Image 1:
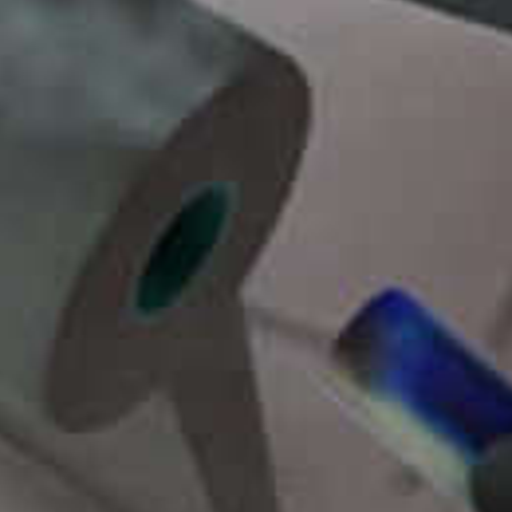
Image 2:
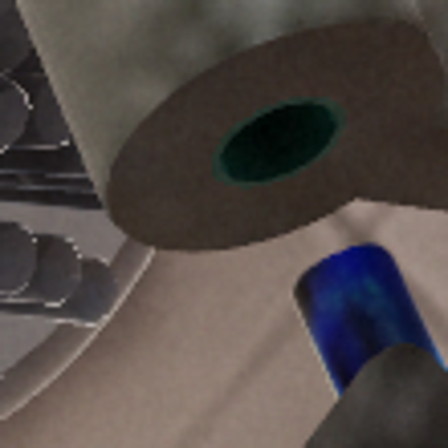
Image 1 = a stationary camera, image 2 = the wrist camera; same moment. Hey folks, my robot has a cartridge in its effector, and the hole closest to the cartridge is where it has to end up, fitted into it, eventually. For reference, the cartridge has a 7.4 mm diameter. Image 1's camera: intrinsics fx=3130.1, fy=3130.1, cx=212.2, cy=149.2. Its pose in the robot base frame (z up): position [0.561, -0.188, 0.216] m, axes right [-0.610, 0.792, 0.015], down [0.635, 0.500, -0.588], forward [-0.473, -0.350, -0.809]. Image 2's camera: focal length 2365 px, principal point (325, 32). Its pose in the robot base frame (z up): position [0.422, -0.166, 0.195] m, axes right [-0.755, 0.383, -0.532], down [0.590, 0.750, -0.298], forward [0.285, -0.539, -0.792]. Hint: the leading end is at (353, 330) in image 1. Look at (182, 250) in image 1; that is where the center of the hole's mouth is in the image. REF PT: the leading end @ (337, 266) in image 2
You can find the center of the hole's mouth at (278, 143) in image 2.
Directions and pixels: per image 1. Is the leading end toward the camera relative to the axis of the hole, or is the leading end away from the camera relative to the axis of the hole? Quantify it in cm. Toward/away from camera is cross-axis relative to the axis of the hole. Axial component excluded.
toward, 0.13 cm
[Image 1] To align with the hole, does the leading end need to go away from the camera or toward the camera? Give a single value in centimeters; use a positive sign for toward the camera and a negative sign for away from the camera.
-0.13
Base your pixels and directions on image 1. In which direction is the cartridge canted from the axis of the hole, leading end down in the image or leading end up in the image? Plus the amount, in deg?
up, 7°
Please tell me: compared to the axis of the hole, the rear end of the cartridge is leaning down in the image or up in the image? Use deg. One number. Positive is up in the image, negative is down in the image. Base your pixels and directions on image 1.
-7
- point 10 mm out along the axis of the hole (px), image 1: (316, 337)
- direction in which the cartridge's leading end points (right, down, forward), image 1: [-0.74, -0.62, 0.27]
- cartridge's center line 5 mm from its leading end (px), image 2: (367, 330)
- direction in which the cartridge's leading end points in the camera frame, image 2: [-0.40, -0.82, 0.41]
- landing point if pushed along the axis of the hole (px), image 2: (271, 130)
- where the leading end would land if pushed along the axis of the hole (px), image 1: (189, 225)
